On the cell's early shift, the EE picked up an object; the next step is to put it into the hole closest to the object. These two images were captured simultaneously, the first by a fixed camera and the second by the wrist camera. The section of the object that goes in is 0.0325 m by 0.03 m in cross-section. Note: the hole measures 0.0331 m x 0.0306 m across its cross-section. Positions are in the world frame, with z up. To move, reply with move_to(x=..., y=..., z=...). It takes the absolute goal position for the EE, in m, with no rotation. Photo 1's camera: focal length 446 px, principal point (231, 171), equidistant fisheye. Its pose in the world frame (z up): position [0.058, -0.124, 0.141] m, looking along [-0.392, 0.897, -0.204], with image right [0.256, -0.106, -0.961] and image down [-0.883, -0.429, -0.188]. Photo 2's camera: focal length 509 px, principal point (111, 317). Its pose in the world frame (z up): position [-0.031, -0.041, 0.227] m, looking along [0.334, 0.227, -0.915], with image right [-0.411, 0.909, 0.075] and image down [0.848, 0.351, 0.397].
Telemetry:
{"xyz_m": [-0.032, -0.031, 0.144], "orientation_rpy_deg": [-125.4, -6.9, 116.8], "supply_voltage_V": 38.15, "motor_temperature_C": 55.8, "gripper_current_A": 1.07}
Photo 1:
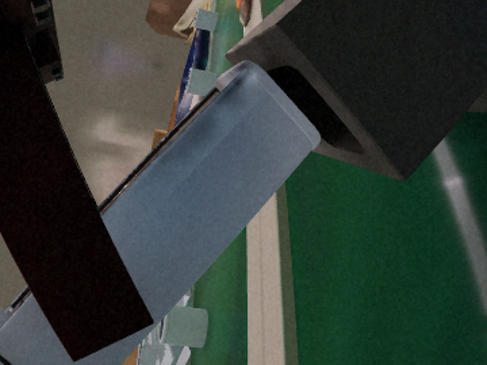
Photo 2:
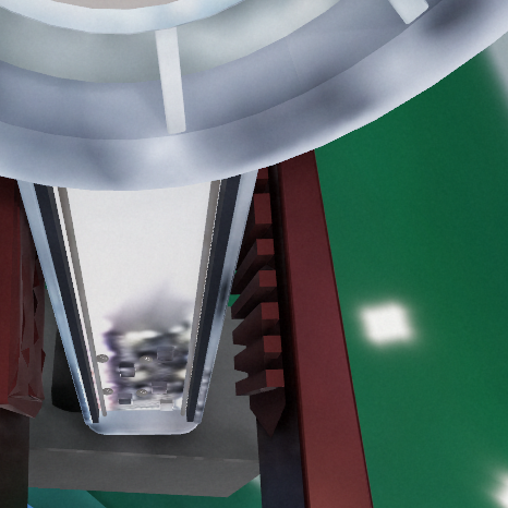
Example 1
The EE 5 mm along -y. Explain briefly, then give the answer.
Now at [-0.032, -0.031, 0.144]
Move by [0.000, -0.005, 0.000]
x: -0.032 + 0.000 = -0.032
y: -0.031 - 0.005 = -0.036
z: 0.144 + 0.000 = 0.144
Answer: move_to(x=-0.032, y=-0.036, z=0.144)
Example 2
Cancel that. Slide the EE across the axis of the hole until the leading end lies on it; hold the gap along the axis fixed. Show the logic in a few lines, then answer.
Now at [-0.032, -0.031, 0.144]
Move by [-0.002, -0.010, -0.007]
x: -0.032 - 0.002 = -0.034
y: -0.031 - 0.010 = -0.041
z: 0.144 - 0.007 = 0.137
Answer: move_to(x=-0.034, y=-0.041, z=0.137)
